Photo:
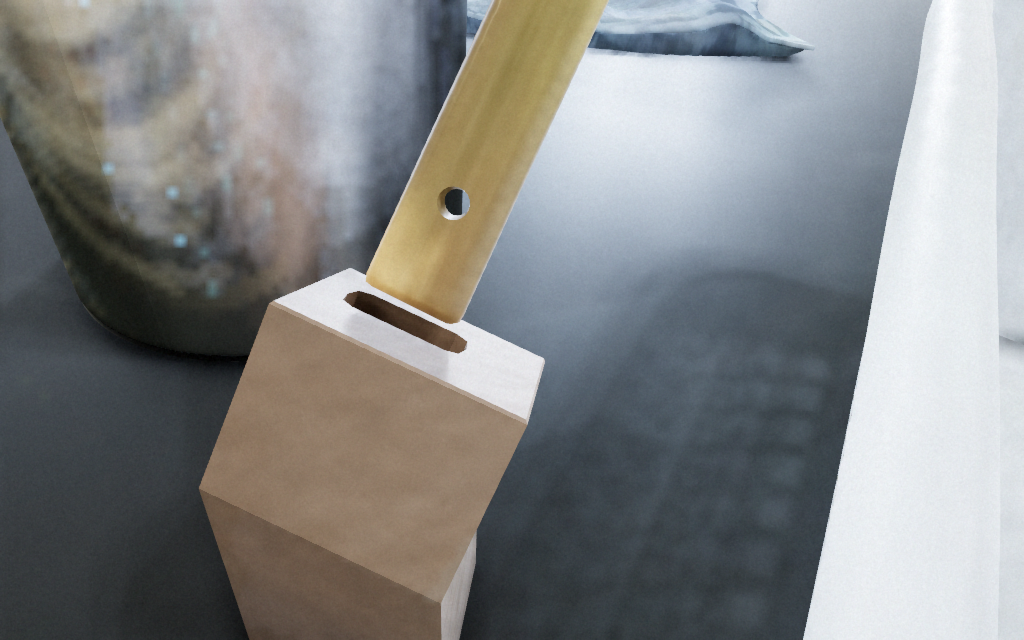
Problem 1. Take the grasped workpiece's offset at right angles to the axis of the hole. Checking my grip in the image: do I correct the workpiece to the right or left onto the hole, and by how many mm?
Right, 1 mm

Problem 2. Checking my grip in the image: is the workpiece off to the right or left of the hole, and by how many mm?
Left, 1 mm

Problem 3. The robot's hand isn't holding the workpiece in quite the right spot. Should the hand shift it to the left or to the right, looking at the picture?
It should shift it to the right.

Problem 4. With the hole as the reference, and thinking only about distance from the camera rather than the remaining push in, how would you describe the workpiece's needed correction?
Further from the camera

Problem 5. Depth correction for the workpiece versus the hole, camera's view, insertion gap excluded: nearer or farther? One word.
farther

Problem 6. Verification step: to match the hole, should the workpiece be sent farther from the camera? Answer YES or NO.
YES
